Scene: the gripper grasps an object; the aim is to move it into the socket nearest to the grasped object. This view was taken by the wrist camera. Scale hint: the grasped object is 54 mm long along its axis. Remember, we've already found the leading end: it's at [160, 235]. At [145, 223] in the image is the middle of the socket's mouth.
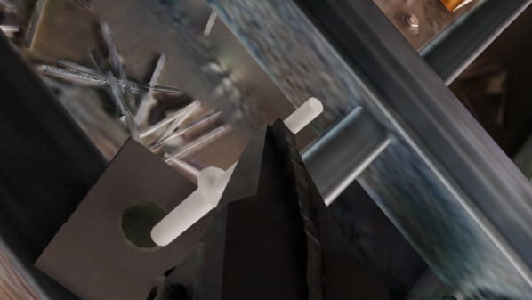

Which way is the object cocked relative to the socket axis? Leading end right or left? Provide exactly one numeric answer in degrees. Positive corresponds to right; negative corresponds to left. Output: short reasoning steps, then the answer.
Leading end at [160, 235]
50 mm back along its center line: [300, 117]
If it were straight, that would be at [274, 141]
The difference has a component of 30.7 px right
At about 5.61 px/mm, that's 30.7 / 5.61 = 5.5 mm
Its back end leans asin(5.5 / 50) = 6° that way, so its leading end points left
Final answer: -6
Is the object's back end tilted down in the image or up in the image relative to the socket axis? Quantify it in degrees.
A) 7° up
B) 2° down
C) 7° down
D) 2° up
A
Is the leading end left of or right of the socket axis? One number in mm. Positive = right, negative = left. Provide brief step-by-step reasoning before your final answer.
Leading end at [160, 235], socket at [145, 223]
Gap along the axis ≈ 0.9 mm
Pushed straight in, it lands at [159, 236]
Its miss has a component of 14.4 px right
Scale that way ≈ 4.35 px/mm
Offset = 14.4 / 4.35 = 3.3 mm
Final answer: 3.3
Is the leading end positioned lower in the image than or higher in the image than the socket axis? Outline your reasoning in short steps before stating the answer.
Leading end at [160, 235], socket at [145, 223]
Gap along the axis ≈ 0.9 mm
Pushed straight in, it lands at [159, 236]
Its miss has a component of 11.1 px down in the image
Scale that way ≈ 4.36 px/mm
Offset = 11.1 / 4.36 = 2.5 mm
Final answer: lower
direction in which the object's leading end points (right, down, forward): [-0.51, 0.48, 0.71]
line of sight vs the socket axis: 26°
